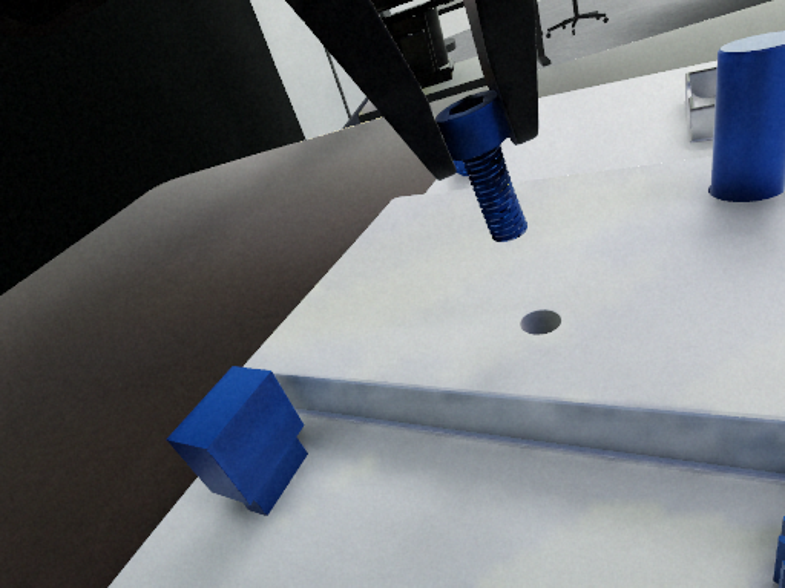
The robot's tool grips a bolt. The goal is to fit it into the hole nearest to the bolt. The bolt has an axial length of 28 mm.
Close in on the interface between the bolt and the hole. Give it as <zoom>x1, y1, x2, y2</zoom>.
<zoom>270, 40, 650, 420</zoom>
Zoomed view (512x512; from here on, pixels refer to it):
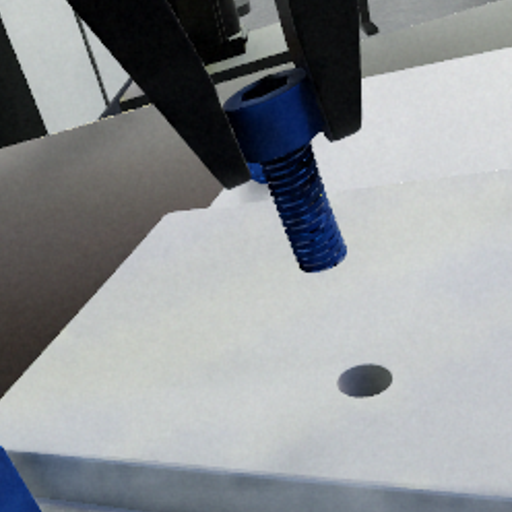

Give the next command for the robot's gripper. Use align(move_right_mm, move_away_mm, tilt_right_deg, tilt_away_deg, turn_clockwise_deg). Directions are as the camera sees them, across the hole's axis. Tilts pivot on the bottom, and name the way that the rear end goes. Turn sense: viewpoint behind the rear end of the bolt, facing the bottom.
align(2.6, -3.6, 7, 2, 0)
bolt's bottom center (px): (323, 260)
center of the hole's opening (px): (364, 380)
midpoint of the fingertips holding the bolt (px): (301, 157)
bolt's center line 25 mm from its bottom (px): (270, 109)
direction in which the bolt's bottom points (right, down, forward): [0.41, 0.77, 0.49]
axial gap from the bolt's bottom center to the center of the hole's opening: 22 mm
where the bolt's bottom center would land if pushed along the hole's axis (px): (346, 369)
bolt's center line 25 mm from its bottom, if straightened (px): (290, 101)
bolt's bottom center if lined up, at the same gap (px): (342, 267)
